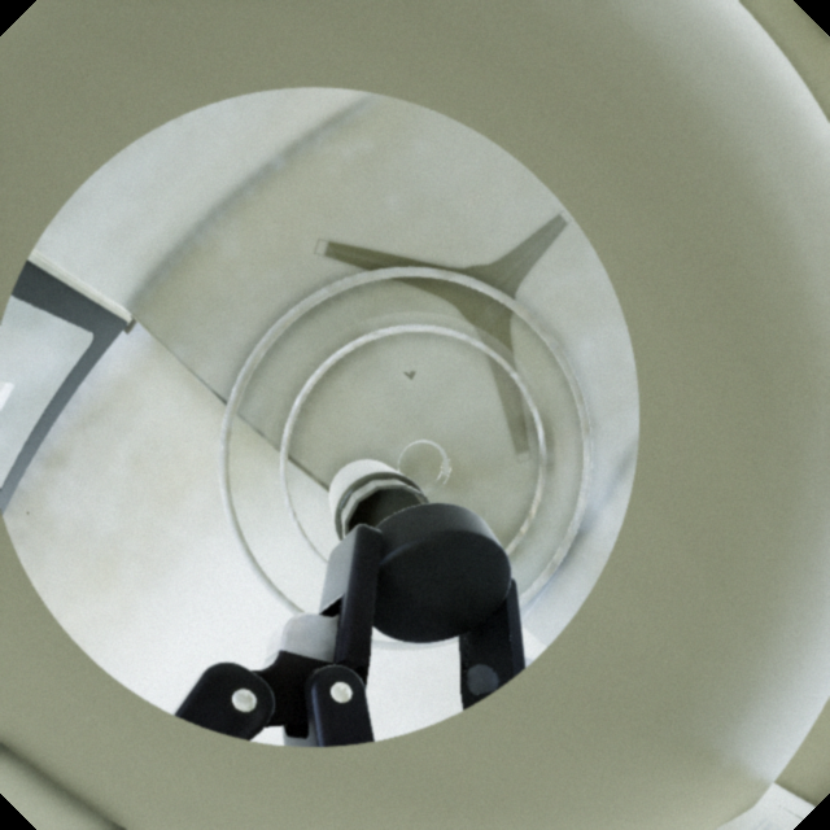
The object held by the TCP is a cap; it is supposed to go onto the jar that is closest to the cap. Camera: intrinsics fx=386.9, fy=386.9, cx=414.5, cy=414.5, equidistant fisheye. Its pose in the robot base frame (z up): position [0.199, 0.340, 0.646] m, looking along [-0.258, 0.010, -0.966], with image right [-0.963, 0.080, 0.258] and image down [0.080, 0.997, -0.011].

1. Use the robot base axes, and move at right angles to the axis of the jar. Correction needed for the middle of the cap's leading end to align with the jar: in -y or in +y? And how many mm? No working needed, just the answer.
0 mm
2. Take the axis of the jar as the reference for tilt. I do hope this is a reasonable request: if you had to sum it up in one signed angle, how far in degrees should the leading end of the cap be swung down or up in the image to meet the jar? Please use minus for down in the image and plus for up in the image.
-18°
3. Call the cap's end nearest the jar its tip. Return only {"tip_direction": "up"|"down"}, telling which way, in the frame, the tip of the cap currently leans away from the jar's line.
{"tip_direction": "up"}
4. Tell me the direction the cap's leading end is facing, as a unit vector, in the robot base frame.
[-0.07, -0.31, -0.95]
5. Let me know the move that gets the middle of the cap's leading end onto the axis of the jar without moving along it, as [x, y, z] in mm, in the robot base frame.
[3.8, -0.4, 0.0]
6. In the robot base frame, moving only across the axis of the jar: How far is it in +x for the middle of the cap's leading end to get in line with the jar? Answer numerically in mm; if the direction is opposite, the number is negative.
4
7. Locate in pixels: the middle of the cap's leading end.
(426,559)
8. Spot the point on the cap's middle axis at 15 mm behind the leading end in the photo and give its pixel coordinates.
(438,592)
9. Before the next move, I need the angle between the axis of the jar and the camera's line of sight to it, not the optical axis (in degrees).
20°
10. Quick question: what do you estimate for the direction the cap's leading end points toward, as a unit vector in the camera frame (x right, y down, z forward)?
[-0.20, -0.30, 0.93]
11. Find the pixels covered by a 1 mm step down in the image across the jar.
2.5
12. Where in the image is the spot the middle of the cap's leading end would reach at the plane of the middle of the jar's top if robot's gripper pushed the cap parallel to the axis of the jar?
(401,530)
